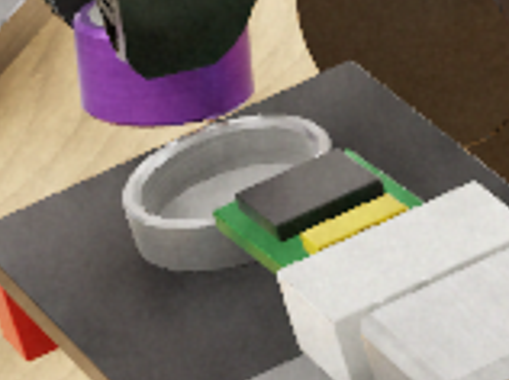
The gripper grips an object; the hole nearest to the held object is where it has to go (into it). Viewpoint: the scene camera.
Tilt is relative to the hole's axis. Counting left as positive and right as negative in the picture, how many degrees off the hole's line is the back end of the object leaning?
-12°
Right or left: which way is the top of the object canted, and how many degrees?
Right, 12 degrees
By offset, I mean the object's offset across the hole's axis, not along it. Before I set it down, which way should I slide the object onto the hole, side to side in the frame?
Right
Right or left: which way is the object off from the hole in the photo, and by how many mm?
Left, 4 mm
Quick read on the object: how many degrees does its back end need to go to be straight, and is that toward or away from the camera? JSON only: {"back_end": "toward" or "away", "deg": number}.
{"back_end": "toward", "deg": 6}
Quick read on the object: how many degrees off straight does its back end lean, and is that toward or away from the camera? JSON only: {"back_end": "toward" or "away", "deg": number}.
{"back_end": "away", "deg": 6}
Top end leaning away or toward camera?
away
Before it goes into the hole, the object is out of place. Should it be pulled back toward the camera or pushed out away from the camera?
Pushed out
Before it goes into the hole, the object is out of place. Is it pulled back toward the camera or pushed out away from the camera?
Pulled back
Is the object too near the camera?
Yes
